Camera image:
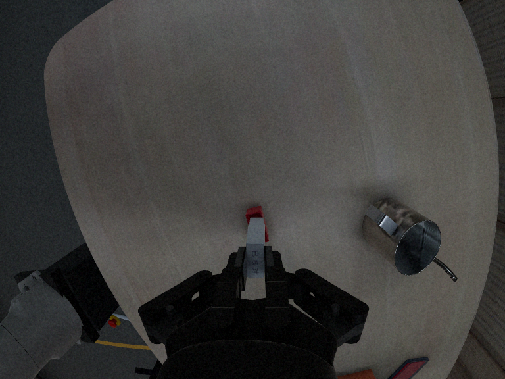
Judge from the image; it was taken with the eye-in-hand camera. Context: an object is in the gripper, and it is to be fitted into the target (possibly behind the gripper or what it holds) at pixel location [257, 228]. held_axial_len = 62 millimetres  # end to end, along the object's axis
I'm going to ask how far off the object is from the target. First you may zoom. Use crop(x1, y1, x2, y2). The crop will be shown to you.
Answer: crop(210, 180, 310, 280)
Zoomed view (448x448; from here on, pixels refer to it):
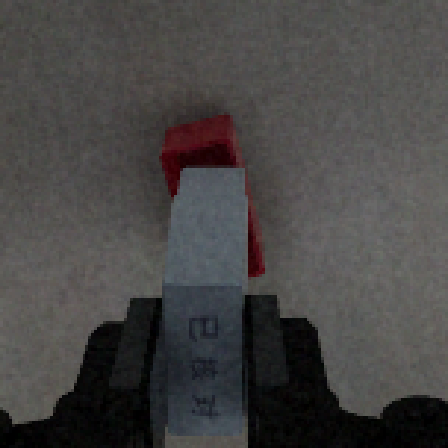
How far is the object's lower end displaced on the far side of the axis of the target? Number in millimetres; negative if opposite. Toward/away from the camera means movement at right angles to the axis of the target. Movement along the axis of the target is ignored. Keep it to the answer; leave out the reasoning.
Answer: 3.3
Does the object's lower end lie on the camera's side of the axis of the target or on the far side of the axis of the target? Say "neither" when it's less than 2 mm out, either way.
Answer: far side
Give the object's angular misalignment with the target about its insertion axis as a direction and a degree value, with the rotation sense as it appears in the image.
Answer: clockwise 13 deg
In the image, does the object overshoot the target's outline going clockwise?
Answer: Yes.
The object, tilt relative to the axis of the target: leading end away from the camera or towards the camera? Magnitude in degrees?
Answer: 0 degrees
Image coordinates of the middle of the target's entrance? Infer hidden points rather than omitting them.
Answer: (213, 215)
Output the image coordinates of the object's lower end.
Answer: (214, 234)
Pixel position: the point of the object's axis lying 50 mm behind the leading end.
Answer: (206, 333)
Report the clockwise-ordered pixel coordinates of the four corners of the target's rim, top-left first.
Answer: (163, 156), (227, 142), (261, 272), (200, 285)
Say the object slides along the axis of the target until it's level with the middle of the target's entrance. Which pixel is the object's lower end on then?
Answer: (214, 228)
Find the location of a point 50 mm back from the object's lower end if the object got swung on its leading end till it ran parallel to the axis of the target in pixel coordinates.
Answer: (207, 332)
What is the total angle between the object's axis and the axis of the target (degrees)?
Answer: 0 degrees
